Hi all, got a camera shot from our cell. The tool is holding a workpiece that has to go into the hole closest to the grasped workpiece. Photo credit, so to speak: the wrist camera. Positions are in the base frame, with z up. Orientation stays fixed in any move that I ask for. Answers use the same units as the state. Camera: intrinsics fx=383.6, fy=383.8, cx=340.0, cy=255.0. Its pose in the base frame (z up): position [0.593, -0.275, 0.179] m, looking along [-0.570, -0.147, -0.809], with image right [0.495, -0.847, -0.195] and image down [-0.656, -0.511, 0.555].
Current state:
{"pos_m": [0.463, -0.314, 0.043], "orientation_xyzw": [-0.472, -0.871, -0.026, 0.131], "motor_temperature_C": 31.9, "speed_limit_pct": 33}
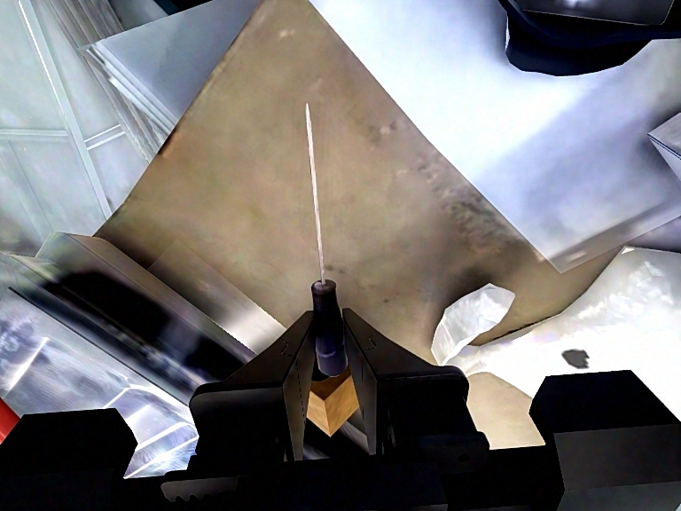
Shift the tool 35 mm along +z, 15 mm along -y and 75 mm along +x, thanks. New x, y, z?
[0.538, -0.329, 0.078]
